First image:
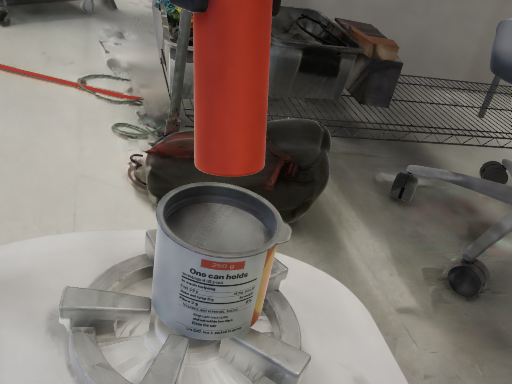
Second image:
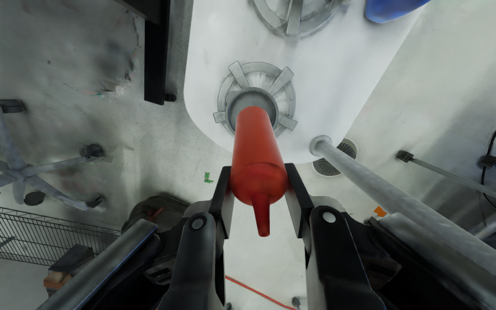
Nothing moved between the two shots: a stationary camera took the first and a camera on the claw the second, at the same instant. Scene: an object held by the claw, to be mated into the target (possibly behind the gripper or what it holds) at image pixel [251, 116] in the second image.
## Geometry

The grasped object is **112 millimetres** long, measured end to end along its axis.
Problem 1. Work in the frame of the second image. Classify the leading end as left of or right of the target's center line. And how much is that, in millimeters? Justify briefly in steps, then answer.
Leading end at (252, 121), target at (251, 116)
Gap along the axis ≈ 30.3 mm
Pushed straight in, it lands at (252, 116)
Its miss has a component of 0.3 px right
Scale that way ≈ 0.81 px/mm
Offset = 0.3 / 0.81 = 0.4 mm
Answer: right, 0.4 mm

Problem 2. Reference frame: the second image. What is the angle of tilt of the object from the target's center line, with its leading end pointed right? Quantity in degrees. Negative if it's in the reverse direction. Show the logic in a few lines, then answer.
Leading end at (252, 121)
50 mm back along its center line: (255, 150)
If it were straight, that would be at (254, 136)
The difference has a component of 1.8 px right
At about 1.33 px/mm, that's 1.8 / 1.33 = 1.4 mm
Its tail end leans asin(1.4 / 50) = 2° that way, so its leading end points left
Answer: -2

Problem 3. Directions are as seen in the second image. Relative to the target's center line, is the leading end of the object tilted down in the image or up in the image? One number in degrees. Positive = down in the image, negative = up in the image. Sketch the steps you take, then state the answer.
Leading end at (252, 121)
50 mm back along its center line: (255, 150)
If it were straight, that would be at (254, 136)
The difference has a component of 14.9 px down in the image
At about 1.25 px/mm, that's 14.9 / 1.25 = 11.9 mm
Its tail end leans asin(11.9 / 50) = 14° that way, so its leading end points up in the image
Answer: -14
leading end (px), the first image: (229, 166)
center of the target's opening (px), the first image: (220, 216)
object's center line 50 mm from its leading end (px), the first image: (231, 61)
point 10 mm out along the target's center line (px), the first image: (223, 200)
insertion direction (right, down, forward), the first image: [-0.18, 0.84, 0.51]
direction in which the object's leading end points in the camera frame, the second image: [-0.02, -0.62, 0.78]
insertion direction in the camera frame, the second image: [0.01, -0.42, 0.91]
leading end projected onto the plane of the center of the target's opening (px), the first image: (220, 216)
